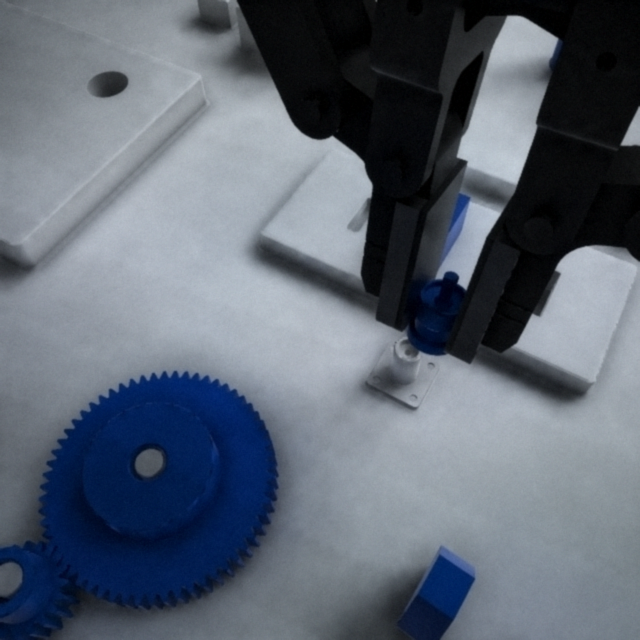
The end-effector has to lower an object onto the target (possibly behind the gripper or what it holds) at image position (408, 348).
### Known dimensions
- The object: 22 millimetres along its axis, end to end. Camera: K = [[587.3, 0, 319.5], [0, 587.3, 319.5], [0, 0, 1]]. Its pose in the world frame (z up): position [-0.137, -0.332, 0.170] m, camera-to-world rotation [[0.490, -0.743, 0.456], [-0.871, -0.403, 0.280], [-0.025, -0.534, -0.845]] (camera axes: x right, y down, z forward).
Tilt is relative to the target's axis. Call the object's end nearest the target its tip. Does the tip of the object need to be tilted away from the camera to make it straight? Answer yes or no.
yes
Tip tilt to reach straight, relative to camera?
10.2° away from the camera.
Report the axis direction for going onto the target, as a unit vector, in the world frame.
[0.00, 0.00, -1.00]
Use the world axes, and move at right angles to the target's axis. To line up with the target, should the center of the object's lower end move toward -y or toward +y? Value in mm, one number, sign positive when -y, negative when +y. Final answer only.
-6
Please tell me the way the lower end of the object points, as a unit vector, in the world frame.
[-0.18, 0.00, -0.98]
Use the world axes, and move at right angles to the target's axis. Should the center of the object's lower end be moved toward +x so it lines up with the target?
Yes
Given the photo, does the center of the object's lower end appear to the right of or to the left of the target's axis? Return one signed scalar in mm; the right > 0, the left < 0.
5
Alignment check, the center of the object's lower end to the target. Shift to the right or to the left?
Left
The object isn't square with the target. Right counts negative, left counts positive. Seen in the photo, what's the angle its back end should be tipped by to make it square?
2.1°
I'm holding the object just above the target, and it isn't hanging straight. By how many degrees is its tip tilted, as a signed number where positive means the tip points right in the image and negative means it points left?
-2.1°
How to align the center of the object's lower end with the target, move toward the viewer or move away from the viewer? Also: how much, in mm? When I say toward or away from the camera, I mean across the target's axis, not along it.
4 mm away
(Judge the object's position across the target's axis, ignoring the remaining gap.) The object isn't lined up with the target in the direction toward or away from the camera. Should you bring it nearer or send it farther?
Farther
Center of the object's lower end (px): (432, 335)
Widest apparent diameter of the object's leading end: 54 px
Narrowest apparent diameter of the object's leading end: 39 px
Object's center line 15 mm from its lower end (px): (445, 295)
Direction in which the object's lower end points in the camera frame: [-0.06, 0.66, 0.75]
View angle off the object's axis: 42.3°
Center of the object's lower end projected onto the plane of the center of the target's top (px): (424, 364)
